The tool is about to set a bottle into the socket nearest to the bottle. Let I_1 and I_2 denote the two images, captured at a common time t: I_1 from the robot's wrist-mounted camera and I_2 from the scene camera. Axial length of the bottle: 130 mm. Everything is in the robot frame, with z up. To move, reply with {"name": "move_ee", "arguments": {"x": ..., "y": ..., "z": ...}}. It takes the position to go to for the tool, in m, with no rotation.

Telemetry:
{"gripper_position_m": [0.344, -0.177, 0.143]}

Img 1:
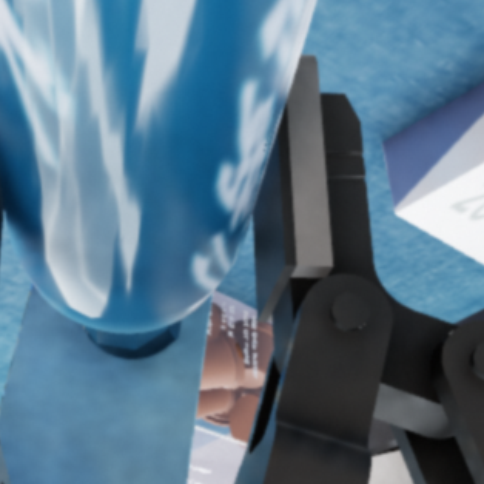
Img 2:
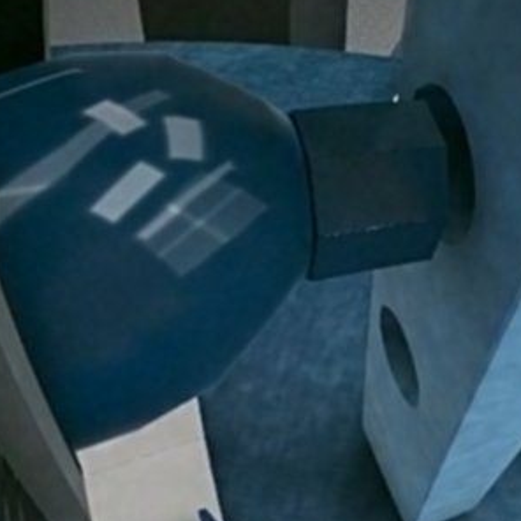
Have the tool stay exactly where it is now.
{"name": "move_ee", "arguments": {"x": 0.344, "y": -0.177, "z": 0.143}}
